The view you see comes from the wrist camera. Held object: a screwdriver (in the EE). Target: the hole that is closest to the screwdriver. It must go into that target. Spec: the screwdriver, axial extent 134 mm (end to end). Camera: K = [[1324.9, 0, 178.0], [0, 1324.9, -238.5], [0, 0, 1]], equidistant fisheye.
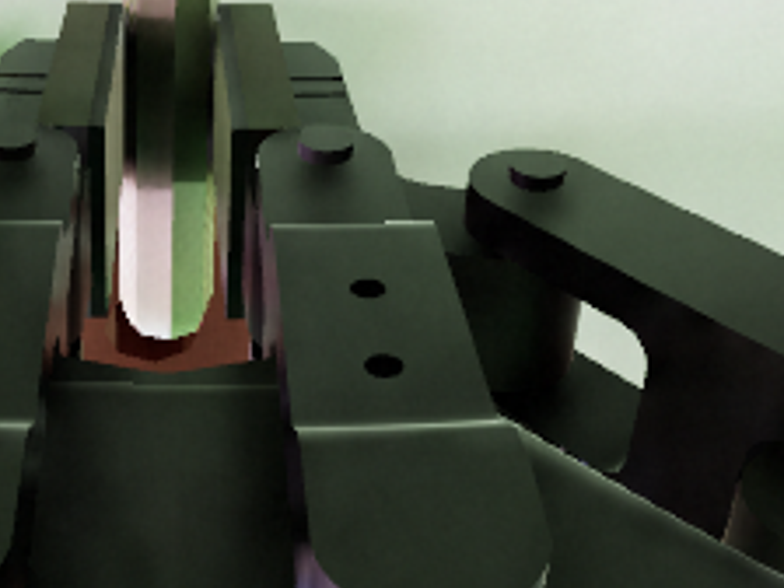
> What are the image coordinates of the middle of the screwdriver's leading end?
(165, 316)

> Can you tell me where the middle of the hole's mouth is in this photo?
(151, 327)

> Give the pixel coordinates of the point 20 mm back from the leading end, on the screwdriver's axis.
(166, 184)

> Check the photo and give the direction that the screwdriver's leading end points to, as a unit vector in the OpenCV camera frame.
[-0.01, 0.98, 0.17]

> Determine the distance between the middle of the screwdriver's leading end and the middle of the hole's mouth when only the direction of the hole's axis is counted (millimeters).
8.3

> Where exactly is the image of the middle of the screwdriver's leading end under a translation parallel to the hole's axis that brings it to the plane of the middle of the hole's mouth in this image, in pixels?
(166, 361)

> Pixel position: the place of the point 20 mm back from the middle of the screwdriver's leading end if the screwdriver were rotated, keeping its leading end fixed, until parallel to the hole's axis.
(166, 196)

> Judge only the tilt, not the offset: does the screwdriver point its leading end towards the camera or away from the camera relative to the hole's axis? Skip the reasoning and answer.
Towards

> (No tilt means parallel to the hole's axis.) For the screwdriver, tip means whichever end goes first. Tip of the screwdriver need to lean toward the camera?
No

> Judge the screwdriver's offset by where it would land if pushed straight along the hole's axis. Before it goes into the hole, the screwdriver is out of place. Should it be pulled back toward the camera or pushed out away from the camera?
Pushed out

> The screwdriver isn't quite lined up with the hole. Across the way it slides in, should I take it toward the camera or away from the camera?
away

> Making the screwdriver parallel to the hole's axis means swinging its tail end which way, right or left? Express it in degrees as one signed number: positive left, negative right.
0

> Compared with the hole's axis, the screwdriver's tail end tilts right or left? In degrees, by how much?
0 degrees
